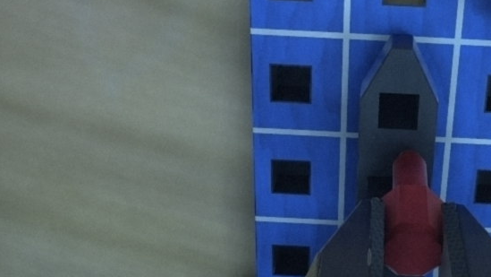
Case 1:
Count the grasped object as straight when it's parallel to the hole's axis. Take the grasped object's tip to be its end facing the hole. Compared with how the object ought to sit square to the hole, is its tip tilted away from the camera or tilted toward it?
Toward it

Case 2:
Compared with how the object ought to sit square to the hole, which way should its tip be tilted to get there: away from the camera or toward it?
Away from the camera

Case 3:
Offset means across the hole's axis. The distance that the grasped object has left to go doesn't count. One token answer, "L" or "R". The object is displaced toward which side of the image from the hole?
R

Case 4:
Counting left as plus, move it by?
2 mm

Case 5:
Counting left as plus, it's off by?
-2 mm

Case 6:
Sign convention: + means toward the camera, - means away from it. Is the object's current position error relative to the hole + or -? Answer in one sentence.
The error is -.

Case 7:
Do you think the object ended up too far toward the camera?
No

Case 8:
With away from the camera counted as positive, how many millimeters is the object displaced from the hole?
9 mm
